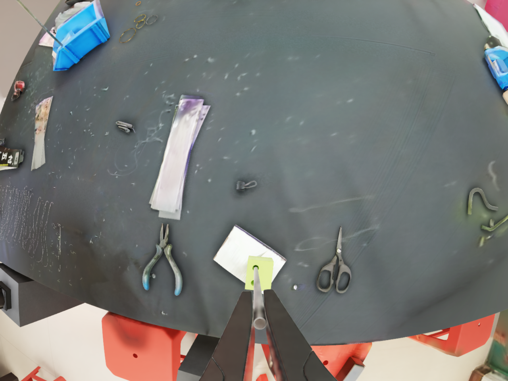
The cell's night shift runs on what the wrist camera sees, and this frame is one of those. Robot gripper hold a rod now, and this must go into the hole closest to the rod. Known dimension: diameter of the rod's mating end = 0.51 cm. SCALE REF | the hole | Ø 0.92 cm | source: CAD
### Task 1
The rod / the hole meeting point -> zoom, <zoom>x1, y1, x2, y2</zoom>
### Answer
<zoom>220, 220, 320, 320</zoom>
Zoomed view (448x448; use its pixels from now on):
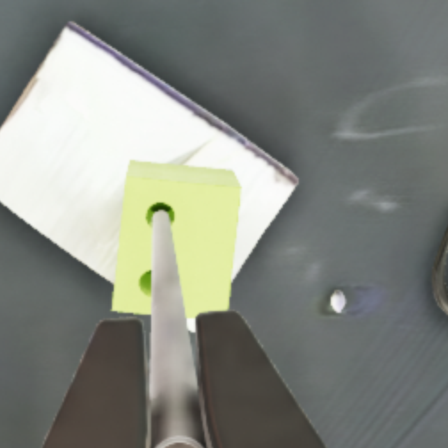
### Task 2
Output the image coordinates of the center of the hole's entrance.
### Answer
[160, 216]
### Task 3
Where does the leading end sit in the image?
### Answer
[160, 218]
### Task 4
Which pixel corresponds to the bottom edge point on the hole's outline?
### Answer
[160, 230]
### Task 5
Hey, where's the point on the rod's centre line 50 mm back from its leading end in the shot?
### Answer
[162, 236]
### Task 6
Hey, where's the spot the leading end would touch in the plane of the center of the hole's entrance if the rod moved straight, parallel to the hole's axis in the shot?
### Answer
[160, 204]
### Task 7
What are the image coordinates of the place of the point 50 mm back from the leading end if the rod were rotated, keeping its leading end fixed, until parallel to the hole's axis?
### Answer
[160, 253]
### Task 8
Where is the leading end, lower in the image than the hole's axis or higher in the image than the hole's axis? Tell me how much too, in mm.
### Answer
higher, 3.9 mm
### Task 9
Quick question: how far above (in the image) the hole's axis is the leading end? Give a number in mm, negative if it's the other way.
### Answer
+3.9
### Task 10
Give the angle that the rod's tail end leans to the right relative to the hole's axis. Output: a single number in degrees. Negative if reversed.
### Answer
0
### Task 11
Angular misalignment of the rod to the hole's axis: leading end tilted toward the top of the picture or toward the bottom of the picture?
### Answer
down
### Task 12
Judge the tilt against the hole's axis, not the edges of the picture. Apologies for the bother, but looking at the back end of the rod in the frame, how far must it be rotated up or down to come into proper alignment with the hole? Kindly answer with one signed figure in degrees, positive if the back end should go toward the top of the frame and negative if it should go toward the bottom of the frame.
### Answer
-5°
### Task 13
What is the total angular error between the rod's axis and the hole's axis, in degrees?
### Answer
5°
